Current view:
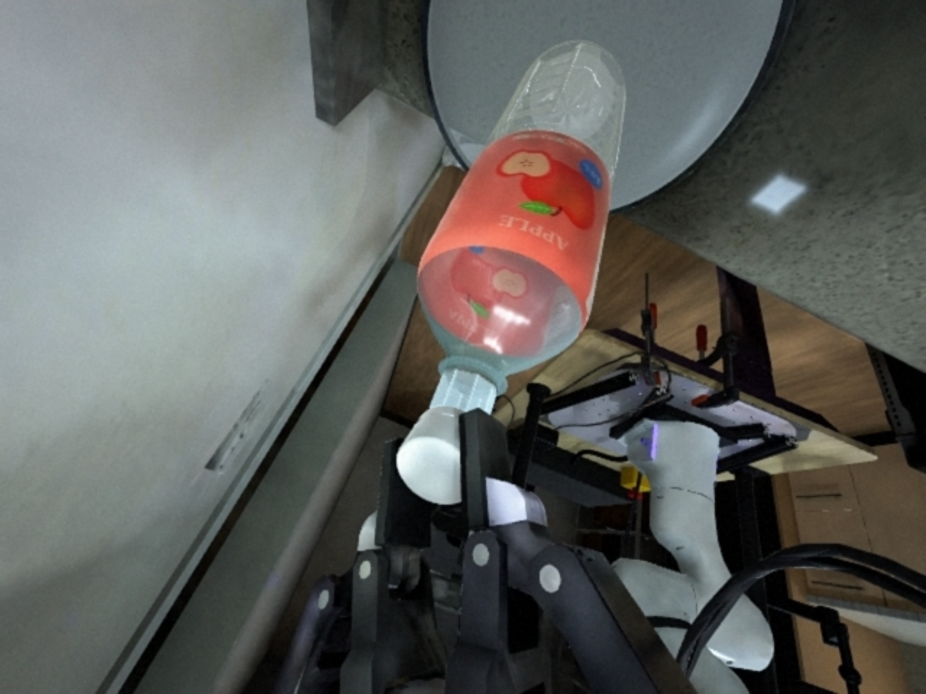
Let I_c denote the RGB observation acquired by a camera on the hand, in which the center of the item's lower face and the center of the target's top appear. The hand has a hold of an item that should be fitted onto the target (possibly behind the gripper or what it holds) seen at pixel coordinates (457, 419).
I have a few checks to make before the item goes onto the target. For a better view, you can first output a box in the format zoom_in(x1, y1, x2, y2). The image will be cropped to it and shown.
zoom_in(380, 340, 530, 490)
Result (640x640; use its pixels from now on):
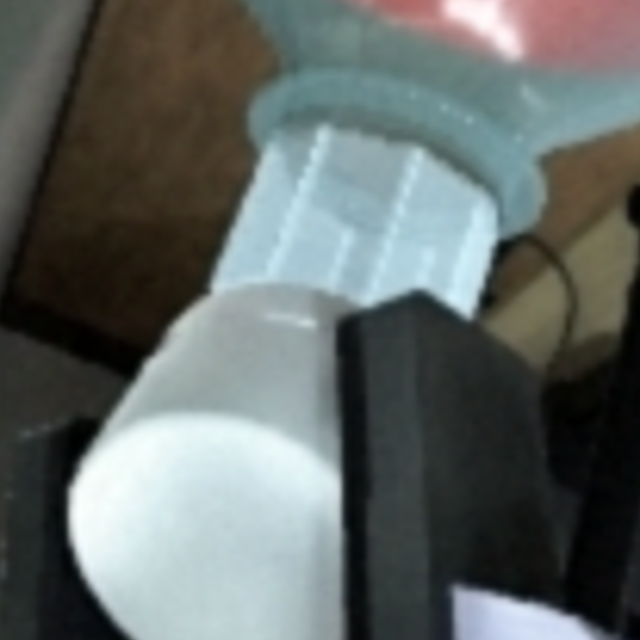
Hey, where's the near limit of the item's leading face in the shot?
(360, 302)
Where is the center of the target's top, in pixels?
(331, 338)
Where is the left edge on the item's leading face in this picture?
(158, 354)
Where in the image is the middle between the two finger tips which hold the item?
(269, 390)
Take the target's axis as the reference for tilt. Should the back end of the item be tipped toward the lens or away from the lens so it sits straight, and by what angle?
Away from the lens, 32°
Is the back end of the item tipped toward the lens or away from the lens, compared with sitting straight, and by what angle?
Toward the lens, 32°
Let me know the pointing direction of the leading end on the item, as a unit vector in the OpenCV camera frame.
[0.30, -0.38, 0.87]
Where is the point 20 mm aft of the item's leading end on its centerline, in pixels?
(224, 567)
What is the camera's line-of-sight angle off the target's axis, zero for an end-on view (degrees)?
71°
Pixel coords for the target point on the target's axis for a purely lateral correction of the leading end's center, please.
(302, 421)
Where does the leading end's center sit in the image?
(305, 421)
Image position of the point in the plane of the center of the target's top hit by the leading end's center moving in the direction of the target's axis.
(334, 338)
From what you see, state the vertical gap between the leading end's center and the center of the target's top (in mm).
8.7 mm
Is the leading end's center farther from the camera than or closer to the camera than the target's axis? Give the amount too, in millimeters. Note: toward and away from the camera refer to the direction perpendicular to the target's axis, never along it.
closer, 0.4 mm
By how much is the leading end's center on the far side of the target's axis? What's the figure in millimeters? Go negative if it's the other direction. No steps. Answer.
-0.4
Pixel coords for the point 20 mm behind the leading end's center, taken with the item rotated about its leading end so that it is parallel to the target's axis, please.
(231, 633)
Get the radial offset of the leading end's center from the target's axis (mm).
0.5 mm
